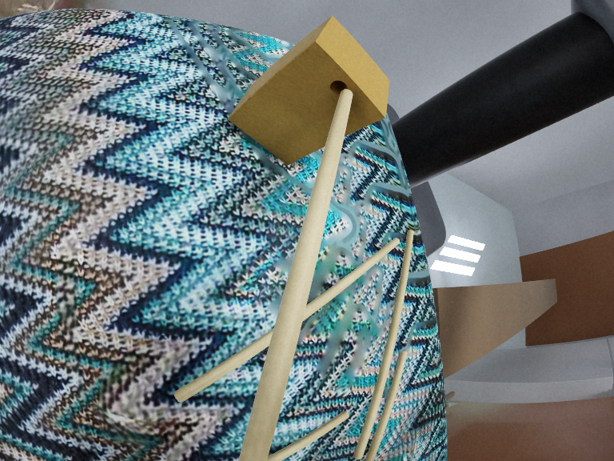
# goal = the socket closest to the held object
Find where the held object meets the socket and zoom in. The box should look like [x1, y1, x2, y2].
[290, 70, 390, 170]
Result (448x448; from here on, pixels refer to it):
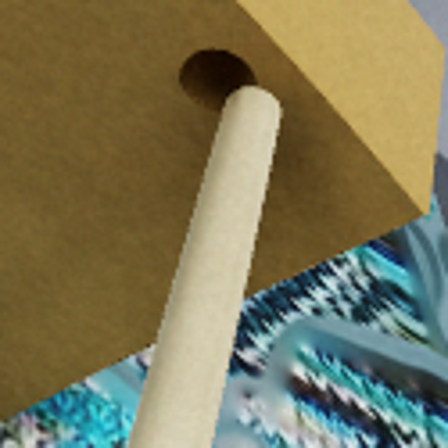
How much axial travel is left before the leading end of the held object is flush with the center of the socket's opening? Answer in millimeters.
2.7 mm
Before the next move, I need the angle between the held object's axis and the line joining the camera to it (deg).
32
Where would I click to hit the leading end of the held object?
(254, 106)
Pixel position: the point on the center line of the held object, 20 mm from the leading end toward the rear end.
(227, 210)
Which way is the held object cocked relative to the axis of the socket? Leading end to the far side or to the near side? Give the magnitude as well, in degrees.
3° to the far side
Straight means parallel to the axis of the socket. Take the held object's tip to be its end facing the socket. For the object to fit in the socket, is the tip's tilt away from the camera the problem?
Yes
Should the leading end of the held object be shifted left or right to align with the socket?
left
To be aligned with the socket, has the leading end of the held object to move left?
yes
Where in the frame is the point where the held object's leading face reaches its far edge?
(246, 127)
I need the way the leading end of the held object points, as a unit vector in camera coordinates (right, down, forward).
[0.23, -0.85, 0.47]
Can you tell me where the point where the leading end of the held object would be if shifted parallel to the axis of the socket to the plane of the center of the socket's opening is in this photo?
(257, 92)
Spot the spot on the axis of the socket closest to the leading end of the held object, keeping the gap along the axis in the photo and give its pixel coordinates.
(213, 93)
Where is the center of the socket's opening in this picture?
(217, 81)
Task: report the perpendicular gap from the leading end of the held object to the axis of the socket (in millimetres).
4.5
